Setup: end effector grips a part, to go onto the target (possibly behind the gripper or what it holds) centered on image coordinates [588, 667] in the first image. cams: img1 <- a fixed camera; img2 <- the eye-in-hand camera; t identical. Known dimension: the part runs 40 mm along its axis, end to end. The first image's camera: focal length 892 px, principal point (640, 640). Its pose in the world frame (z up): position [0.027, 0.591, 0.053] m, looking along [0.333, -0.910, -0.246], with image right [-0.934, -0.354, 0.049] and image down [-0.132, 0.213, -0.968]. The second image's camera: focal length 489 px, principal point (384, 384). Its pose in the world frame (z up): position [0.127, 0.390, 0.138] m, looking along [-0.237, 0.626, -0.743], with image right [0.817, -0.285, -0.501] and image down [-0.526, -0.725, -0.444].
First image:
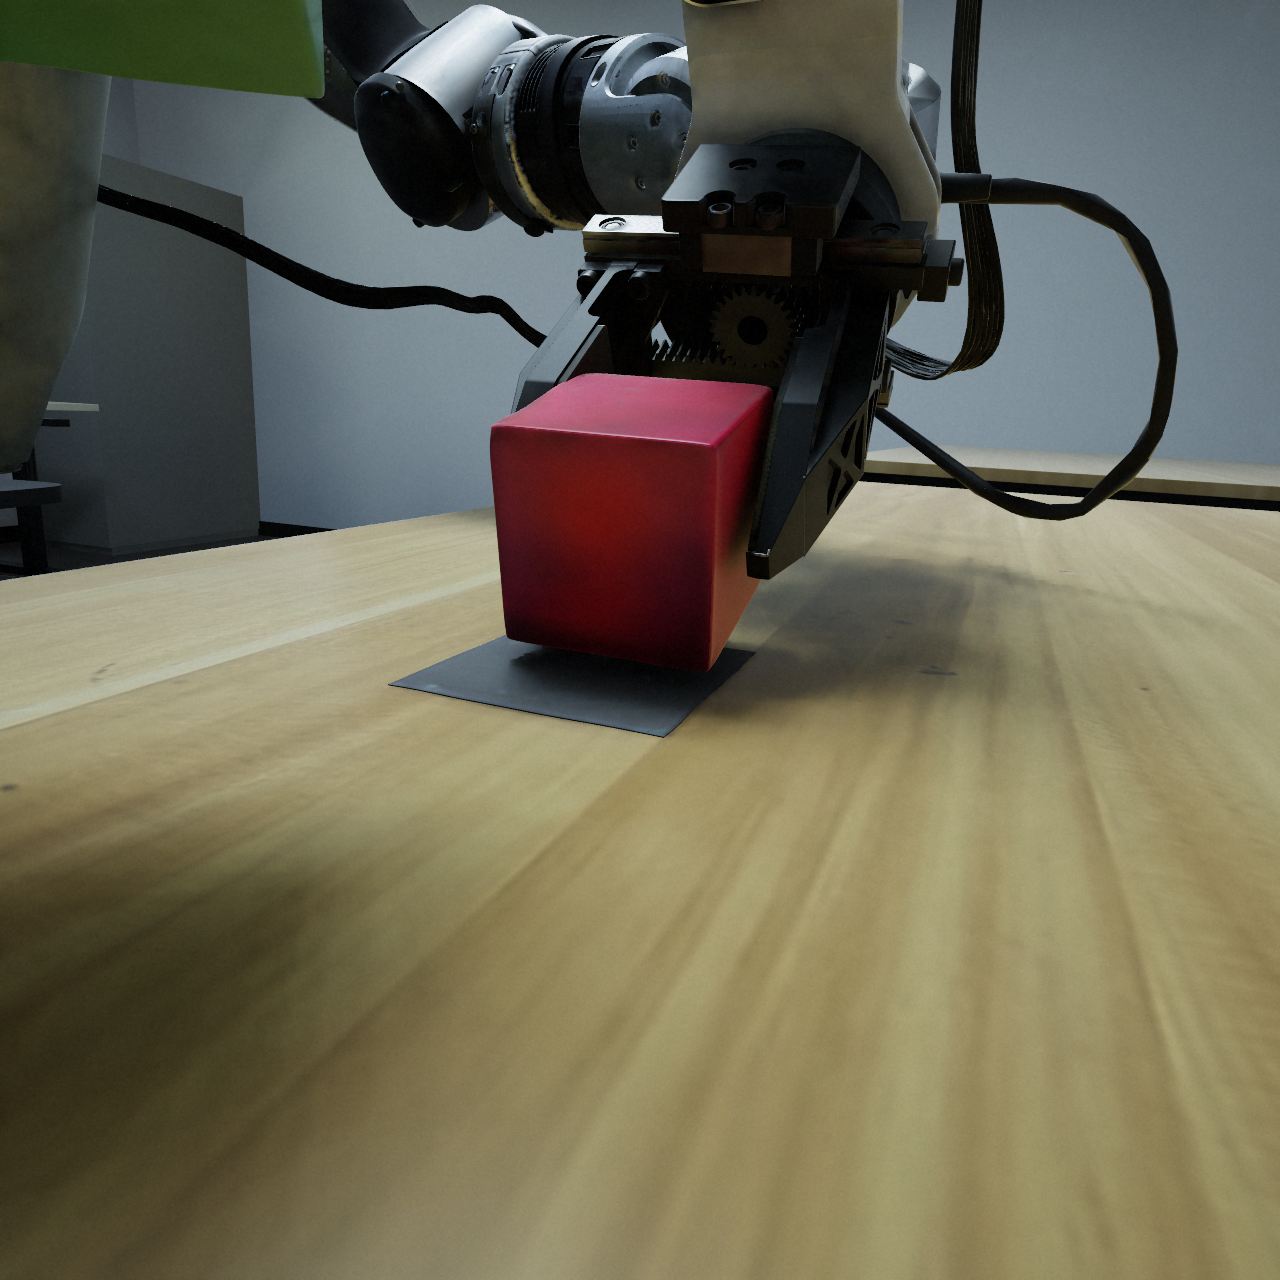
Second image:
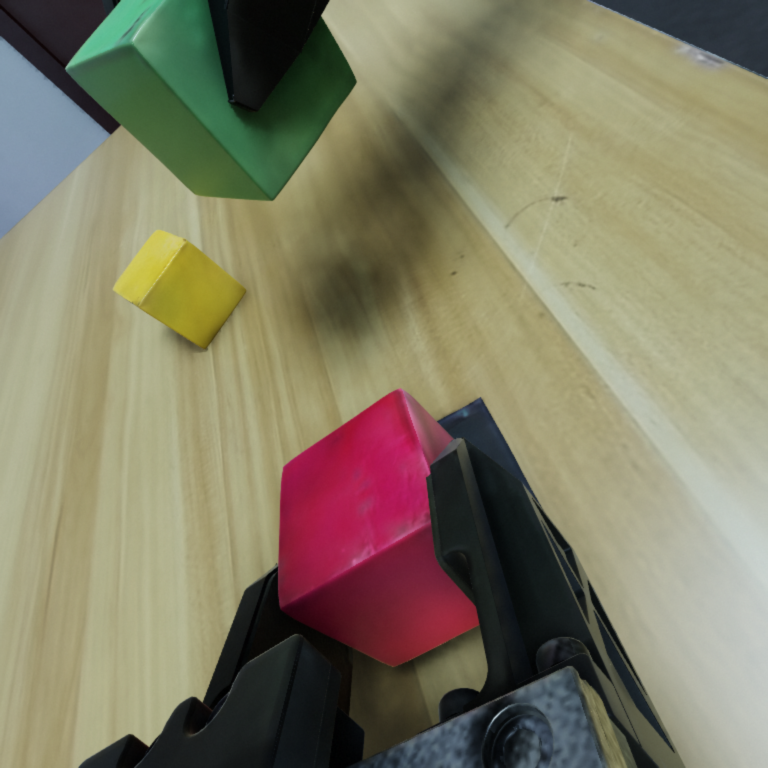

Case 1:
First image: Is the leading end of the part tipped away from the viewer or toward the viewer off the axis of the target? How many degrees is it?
14.8 deg away
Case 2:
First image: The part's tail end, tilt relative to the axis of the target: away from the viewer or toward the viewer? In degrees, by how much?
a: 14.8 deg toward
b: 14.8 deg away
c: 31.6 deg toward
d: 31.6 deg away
a
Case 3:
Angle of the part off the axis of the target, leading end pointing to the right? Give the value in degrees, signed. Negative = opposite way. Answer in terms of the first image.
4.0
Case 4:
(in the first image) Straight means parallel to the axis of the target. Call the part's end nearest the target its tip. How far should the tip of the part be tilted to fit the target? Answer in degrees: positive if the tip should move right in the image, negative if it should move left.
-4.0°
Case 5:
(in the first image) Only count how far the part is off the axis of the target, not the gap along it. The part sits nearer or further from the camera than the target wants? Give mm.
Further, 14 mm.
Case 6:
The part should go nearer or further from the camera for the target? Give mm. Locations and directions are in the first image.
Nearer, 14 mm.
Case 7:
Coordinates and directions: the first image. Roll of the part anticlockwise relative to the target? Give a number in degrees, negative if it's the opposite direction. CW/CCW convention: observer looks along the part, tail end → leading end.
0.6
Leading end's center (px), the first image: (641, 608)
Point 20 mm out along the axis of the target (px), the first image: (592, 557)
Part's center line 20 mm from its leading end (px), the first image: (639, 511)
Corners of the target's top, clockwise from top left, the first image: (380, 686), (535, 620), (757, 651), (668, 737)
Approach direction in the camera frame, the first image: [-0.05, 0.97, 0.25]
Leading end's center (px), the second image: (443, 560)
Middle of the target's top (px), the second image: (444, 506)
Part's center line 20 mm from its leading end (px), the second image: (399, 526)
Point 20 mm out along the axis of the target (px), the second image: (413, 486)
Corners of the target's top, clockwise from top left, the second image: (353, 469), (479, 392), (571, 558), (403, 639)
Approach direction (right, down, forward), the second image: [0.50, 0.44, 0.74]
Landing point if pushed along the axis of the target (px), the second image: (455, 565)
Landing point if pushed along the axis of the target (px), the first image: (639, 649)
